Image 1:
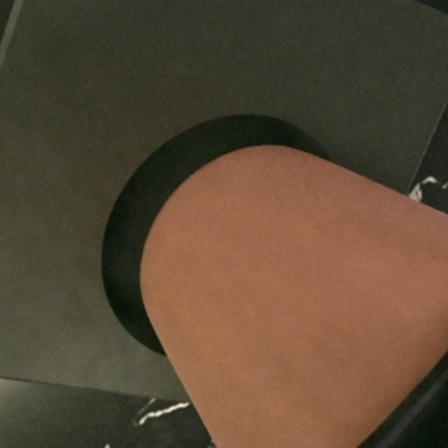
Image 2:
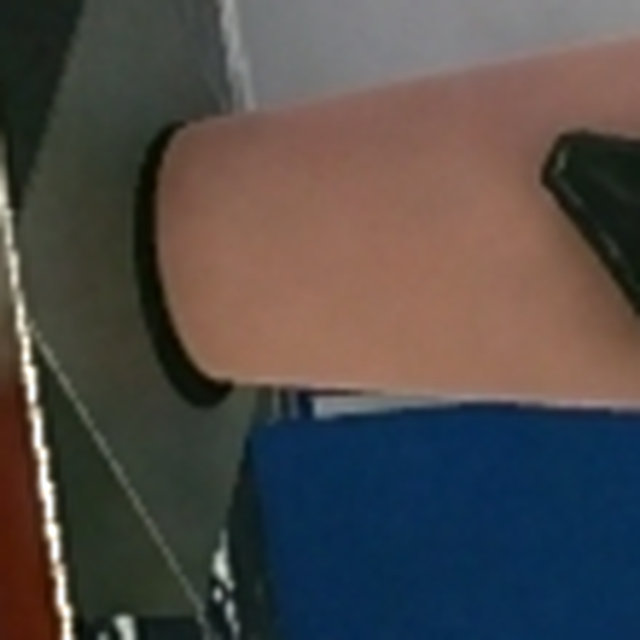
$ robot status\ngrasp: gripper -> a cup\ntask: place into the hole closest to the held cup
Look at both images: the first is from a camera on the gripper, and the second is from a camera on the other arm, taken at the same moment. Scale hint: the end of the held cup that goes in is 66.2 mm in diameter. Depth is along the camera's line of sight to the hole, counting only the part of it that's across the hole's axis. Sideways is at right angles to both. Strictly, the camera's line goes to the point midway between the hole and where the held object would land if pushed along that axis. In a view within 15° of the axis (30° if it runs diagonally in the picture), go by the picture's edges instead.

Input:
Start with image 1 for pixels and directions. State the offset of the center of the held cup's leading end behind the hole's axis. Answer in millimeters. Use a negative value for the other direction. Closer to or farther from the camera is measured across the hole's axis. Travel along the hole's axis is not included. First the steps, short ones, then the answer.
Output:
Image 1: leading end at (249, 256), hole at (229, 243)
Image 2: leading end at (204, 253), hole at (193, 268)
Let g be the gap along the axis, d the offset away from image 1's camera, and s the offset downward in image 1
s ≈ -1.1 mm
In image 1 it looks 6.0 mm out along the axis: 0.58 g + 0.82 d = 6.0
In image 2 it looks 3.1 mm out along the axis: 0.92 g + 0.38 d + 0.14 s = 3.1
Solving: g = 0.7 mm, d = 6.8 mm
Answer: +6.8

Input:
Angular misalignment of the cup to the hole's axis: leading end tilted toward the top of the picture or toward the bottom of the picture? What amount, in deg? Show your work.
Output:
Leading end at (249, 256)
50 mm back along its center line: (349, 350)
If it were straight, that would be at (350, 348)
The difference has a component of 1.6 px toward the bottom of the picture
At about 4.58 px/mm, that's 1.6 / 4.58 = 0.3 mm
Its tail end leans asin(0.3 / 50) = 0° that way
Answer: 0 deg
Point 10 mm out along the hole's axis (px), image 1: (247, 259)
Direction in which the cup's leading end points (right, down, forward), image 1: [-0.46, -0.42, 0.78]
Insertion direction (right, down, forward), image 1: [-0.46, -0.41, 0.79]
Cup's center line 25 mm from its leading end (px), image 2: (299, 248)
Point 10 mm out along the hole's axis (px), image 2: (231, 266)
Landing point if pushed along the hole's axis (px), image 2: (202, 253)
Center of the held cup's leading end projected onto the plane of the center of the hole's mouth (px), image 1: (248, 255)
